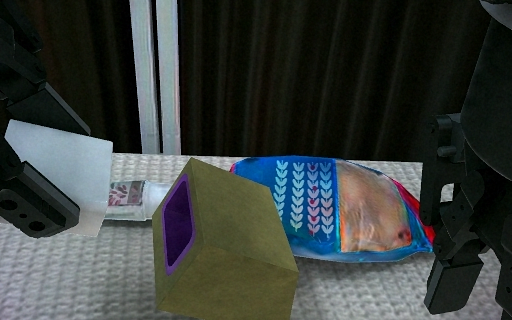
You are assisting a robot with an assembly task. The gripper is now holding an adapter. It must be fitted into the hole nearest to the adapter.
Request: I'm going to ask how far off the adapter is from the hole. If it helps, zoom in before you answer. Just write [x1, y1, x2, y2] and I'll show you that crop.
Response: [0, 60, 260, 320]
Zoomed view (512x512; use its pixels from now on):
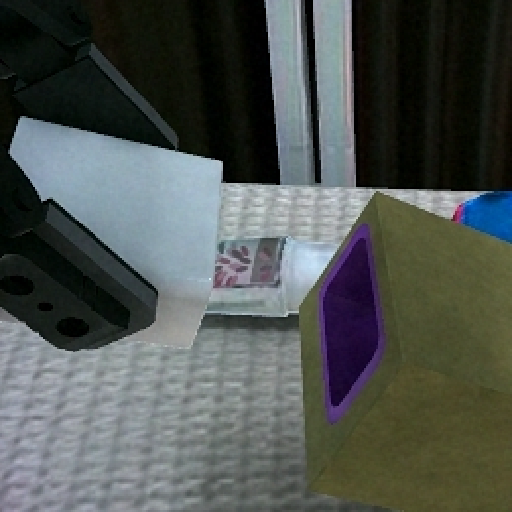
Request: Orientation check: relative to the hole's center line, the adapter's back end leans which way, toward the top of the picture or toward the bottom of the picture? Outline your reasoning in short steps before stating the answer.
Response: Leading end at (206,251)
20 mm back along its center line: (124,236)
If it were straight, that would be at (128,226)
The difference has a component of 11.0 px toward the bottom of the picture
At about 4.1 px/mm, that's 11.0 / 4.1 = 2.7 mm
Its back end leans asin(2.7 / 20) = 8° that way, so its leading end points toward the top of the picture
Answer: Down
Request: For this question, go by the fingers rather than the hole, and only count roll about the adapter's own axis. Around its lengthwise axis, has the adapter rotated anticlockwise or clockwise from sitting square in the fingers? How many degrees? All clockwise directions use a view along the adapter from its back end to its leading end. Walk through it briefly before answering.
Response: Across its leading end, its midline runs from (200,325) to (212,187)
Square in the fingers, that would run from (200,325) to (212,187)
So it's rolled about 0°
Answer: 0°
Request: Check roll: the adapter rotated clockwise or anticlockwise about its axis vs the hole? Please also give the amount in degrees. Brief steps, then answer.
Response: Across its leading end, its midline runs from (200,325) to (212,187)
Matched to the hole, that would run from (203,316) to (209,195)
So it's rolled about 7° clockwise
Answer: Clockwise, 7°
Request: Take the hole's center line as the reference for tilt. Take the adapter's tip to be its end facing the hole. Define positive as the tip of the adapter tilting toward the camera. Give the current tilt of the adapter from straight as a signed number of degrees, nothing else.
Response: 5
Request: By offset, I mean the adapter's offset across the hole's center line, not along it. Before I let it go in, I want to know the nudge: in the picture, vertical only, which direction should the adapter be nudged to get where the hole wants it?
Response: Down
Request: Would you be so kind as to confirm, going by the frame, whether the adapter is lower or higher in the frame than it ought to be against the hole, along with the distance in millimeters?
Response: Higher, 5.5 mm
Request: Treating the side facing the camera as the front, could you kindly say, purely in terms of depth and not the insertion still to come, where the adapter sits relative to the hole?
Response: In front of it
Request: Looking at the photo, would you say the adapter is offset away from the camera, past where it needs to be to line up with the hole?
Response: No
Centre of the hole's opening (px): (348,318)
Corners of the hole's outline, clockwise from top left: (364,230), (381,347), (331,415), (321,294)
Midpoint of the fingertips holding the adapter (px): (126,229)
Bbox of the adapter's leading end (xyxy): [187, 153, 224, 357]
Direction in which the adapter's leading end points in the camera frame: [0.89, 0.21, 0.40]
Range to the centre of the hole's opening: 28.7 cm
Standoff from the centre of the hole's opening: 49.0 mm
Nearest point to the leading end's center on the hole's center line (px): (186,267)
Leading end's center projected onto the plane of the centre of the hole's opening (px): (374,306)
